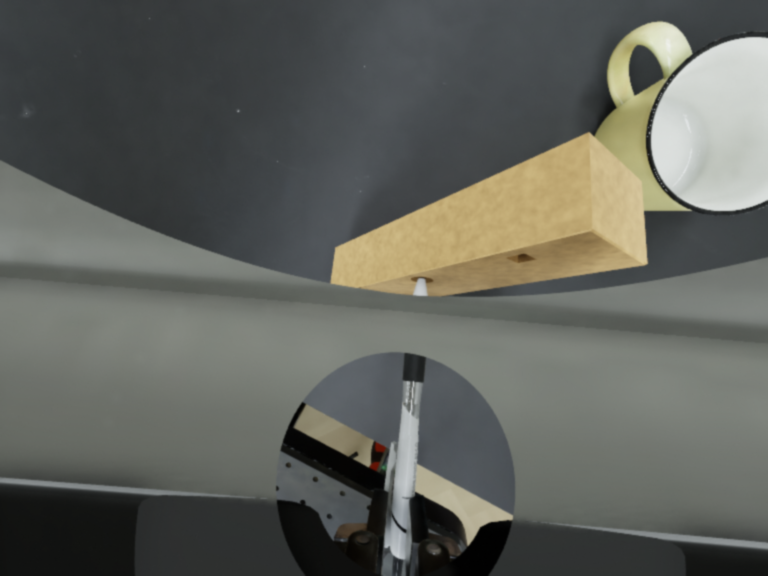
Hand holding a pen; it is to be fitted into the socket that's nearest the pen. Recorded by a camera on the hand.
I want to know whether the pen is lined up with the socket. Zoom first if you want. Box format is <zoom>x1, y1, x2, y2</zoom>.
<zoom>380, 240, 480, 340</zoom>
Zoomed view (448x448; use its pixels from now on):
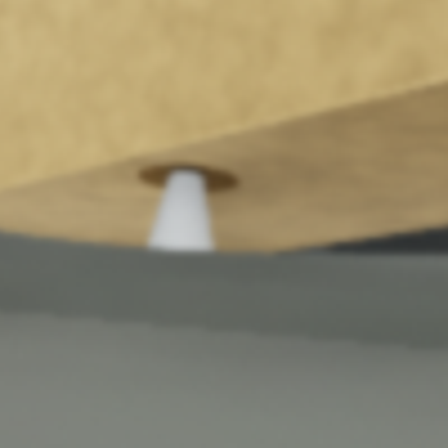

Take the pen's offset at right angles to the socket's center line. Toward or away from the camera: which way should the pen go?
Away from the camera

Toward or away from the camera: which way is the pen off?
Toward the camera
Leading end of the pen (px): [186, 174]
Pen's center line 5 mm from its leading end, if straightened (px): [183, 214]
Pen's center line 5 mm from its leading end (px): [183, 215]
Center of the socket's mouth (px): [188, 178]
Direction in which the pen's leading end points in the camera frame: [0.10, -0.97, 0.21]
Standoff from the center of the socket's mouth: 0 mm
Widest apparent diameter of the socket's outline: 102 px
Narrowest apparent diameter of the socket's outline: 26 px
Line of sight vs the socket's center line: 75 degrees
